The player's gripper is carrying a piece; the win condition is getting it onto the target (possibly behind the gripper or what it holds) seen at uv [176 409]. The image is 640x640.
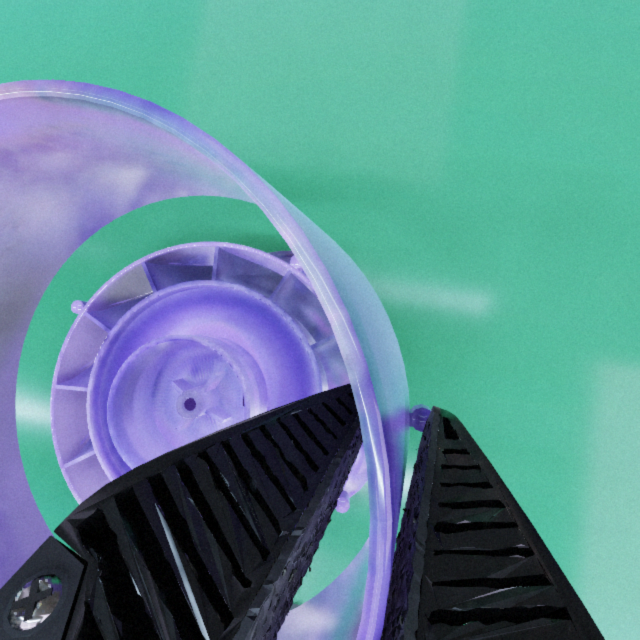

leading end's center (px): (183, 405)
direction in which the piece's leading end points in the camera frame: [0.20, 0.04, 0.98]
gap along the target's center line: 0.014 m
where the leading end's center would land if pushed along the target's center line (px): (204, 397)
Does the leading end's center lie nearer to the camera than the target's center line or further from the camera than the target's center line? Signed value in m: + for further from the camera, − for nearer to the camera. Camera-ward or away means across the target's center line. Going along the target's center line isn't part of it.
-0.010
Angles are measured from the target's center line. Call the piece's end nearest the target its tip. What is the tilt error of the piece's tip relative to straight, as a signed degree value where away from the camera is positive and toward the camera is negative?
-7°
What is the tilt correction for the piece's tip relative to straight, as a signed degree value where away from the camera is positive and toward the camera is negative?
+7°
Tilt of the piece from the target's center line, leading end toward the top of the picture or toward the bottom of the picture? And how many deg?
0 degrees
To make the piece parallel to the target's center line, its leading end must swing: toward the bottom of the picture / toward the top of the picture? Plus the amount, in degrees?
0 degrees
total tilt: 7 degrees
